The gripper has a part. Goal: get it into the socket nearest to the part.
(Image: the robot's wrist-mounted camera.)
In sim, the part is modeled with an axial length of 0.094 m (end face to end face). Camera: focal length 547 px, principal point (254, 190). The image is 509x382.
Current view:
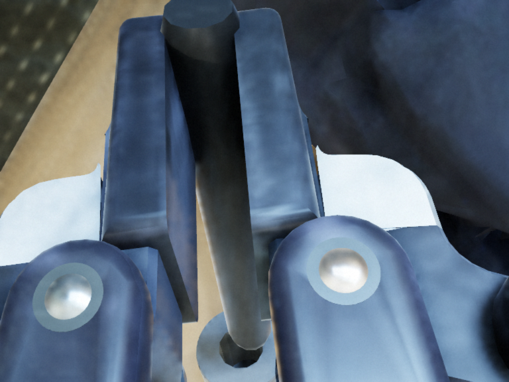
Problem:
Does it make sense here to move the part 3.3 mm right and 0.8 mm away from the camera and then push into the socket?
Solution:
Not yet. That move goes the wrong way. Move the part 3.3 mm left and 0.8 mm away from the camera. Then push it straight in.
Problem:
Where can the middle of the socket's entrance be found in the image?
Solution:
(241, 347)
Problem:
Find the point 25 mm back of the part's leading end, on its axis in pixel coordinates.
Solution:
(243, 284)
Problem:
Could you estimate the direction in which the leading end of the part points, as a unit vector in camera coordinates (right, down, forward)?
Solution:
[0.07, 0.64, 0.76]
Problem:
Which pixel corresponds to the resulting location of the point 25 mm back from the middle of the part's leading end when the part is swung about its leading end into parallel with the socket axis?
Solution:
(241, 283)
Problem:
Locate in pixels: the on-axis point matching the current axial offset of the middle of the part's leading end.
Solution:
(238, 334)
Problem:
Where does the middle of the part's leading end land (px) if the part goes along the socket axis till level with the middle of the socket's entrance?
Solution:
(253, 347)
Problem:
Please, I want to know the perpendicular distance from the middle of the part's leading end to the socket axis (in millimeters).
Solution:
3.4
